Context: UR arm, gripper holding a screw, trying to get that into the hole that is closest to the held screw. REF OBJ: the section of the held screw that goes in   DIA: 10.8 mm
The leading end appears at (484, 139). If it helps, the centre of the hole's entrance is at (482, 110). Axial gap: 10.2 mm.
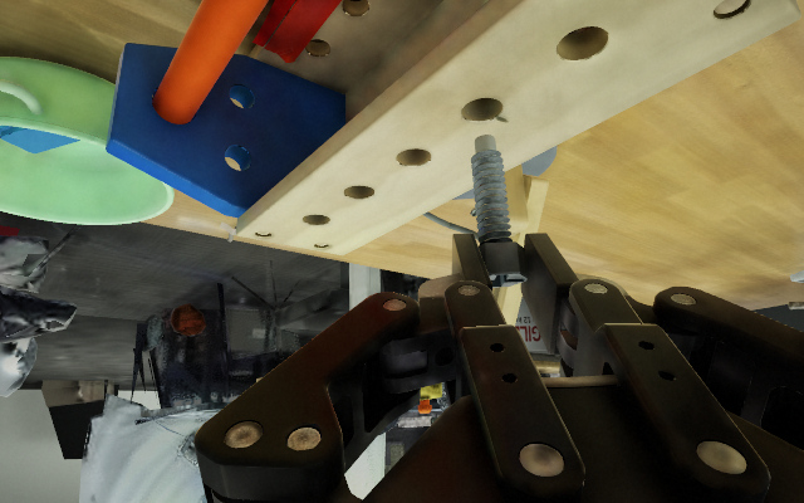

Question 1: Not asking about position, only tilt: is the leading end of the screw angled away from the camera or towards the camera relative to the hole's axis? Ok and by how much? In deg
Towards, 0.8°

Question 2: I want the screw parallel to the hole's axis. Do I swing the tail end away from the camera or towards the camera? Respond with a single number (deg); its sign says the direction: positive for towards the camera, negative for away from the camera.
0.8

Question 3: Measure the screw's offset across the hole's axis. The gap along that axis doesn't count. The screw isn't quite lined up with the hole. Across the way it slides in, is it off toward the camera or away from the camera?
away

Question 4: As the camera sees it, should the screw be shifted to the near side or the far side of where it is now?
the near side

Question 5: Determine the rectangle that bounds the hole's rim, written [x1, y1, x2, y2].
[462, 98, 503, 121]

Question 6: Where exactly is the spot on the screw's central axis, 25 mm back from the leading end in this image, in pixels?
(491, 205)

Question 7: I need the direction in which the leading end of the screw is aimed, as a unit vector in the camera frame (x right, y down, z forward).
[-0.04, -0.95, 0.31]

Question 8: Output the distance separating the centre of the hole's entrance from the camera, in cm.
19.3 cm

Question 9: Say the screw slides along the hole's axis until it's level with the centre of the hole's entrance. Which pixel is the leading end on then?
(482, 114)

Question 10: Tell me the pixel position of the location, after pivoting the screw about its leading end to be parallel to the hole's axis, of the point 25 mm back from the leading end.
(491, 204)
